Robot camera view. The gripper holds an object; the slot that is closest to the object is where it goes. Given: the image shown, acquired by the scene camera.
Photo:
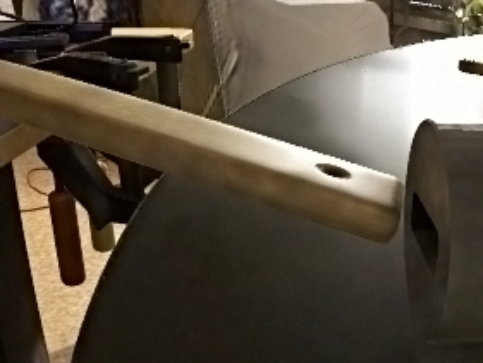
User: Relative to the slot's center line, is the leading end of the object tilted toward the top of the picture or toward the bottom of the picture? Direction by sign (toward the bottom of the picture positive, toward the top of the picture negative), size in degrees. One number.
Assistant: +17

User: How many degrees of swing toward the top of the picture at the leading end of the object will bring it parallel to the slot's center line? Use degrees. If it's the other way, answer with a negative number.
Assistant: +17

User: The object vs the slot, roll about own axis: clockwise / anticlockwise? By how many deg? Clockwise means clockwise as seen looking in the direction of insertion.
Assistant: 0°

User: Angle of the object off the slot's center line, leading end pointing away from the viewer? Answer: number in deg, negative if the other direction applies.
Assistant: -5

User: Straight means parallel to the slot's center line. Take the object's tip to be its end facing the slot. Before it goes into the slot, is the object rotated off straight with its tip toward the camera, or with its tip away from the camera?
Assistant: It's rotated with its tip toward the camera.
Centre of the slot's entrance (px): (423, 230)
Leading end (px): (400, 212)
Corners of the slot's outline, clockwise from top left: (413, 186), (439, 235), (435, 281), (410, 226)
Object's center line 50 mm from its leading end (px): (178, 144)
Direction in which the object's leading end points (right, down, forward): [0.95, 0.29, -0.11]
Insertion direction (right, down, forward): [1.00, 0.00, -0.02]
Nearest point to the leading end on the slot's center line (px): (400, 231)
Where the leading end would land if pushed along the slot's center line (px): (422, 212)
